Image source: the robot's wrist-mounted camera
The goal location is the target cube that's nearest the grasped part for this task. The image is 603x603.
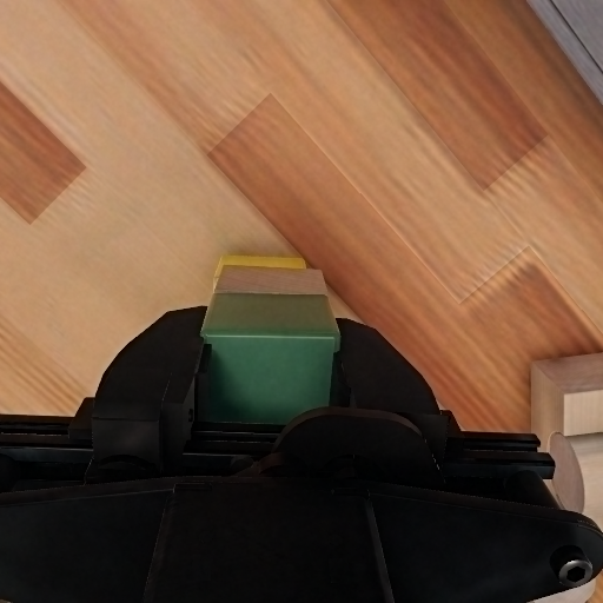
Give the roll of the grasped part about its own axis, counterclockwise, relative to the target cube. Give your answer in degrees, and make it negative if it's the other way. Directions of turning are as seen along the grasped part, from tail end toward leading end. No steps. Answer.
+1.9
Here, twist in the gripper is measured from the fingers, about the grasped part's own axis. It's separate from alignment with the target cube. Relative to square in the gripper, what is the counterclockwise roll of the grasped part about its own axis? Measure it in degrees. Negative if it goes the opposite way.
+2.0
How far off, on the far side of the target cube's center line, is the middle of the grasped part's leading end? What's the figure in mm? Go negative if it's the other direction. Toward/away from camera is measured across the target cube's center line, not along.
-2.5
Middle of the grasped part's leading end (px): (269, 348)
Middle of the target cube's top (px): (269, 345)
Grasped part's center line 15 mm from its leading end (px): (269, 372)
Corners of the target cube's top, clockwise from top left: (213, 289), (330, 295), (321, 398), (210, 393)
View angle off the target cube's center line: 20.6°
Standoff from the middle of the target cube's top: 8.2 mm
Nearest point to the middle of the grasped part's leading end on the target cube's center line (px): (268, 357)
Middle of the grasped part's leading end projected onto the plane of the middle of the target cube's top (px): (269, 336)
